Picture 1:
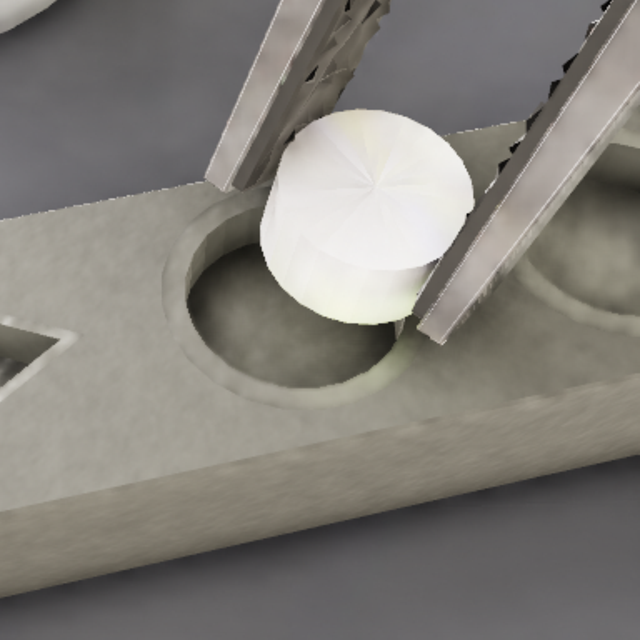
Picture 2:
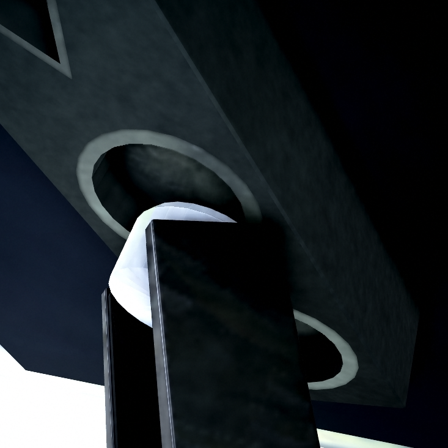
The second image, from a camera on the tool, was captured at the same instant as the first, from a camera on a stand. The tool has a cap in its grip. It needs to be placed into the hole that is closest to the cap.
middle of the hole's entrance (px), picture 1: (295,291)
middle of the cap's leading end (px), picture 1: (352,249)
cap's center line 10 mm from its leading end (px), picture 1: (366,212)
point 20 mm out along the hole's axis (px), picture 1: (311,212)
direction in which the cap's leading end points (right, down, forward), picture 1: [-0.05, 0.51, 0.86]
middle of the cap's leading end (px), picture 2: (203,242)
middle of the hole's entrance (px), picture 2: (166,204)
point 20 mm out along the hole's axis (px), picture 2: (128,283)
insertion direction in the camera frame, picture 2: [0.35, -0.73, 0.58]
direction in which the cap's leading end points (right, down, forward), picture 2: [0.37, -0.76, 0.53]
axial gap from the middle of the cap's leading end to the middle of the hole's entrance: 2 mm
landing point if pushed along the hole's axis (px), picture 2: (206,234)
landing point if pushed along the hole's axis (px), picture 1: (350,257)

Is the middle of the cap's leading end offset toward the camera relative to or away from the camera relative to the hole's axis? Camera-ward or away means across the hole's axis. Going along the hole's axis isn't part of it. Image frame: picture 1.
away

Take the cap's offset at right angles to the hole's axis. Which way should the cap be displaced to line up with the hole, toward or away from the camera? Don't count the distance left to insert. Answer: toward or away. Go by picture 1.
toward

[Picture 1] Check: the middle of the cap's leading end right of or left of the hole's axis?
right

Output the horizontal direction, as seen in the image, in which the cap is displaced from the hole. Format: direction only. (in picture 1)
right

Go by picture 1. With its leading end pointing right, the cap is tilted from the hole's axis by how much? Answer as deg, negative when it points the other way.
-3.5

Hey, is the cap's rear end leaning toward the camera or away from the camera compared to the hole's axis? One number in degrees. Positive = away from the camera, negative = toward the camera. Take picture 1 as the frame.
-1.5
